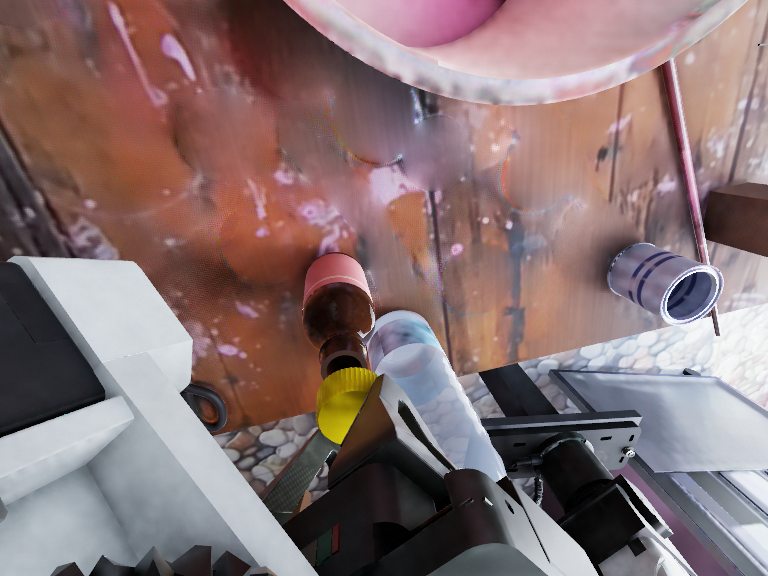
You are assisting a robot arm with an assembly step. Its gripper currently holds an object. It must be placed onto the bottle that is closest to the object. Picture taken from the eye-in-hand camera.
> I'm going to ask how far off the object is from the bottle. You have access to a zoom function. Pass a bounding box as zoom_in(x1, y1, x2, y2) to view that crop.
zoom_in(250, 290, 420, 460)
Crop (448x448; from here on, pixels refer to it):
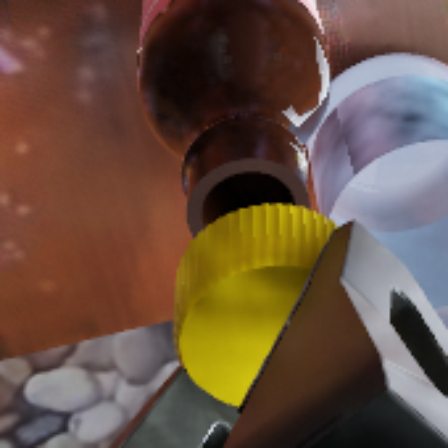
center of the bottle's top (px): (248, 211)
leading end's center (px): (269, 279)
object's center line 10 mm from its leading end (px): (272, 322)
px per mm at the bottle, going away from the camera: 4.0
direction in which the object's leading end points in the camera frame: [-0.13, -0.40, 0.91]
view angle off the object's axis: 40.2°
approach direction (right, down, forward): [-0.16, -0.40, 0.90]
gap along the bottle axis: 33.5 mm
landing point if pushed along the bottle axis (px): (256, 167)
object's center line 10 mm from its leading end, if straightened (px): (274, 321)
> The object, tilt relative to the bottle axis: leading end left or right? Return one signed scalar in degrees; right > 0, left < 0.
1.6
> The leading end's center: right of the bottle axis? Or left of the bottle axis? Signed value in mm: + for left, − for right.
-2.4
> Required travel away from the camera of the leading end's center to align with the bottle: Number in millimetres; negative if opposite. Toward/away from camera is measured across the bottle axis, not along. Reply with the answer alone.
10.1
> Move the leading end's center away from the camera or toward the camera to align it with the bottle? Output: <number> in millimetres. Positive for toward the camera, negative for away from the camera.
-10.1
